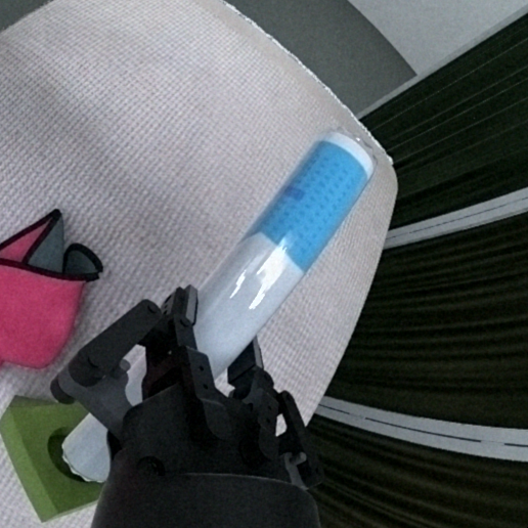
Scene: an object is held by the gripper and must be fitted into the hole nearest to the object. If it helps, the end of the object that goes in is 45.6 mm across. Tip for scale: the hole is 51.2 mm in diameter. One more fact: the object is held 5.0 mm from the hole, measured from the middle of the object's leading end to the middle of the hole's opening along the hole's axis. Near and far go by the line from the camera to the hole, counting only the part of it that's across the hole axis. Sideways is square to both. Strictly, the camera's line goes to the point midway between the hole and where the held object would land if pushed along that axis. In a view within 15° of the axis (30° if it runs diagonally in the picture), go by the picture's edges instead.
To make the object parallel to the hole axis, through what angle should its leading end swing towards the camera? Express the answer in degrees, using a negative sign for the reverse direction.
-8
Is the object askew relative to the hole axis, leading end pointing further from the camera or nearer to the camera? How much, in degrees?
nearer, 8°
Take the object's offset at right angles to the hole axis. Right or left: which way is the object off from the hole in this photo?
It's off to the right.
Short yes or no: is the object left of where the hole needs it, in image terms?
No
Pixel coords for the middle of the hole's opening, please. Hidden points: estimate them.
[77, 453]
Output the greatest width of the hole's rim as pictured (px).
65 px
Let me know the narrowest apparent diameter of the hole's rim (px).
47 px
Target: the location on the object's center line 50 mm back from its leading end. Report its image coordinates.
[122, 425]
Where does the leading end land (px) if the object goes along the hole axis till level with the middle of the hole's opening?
[84, 461]
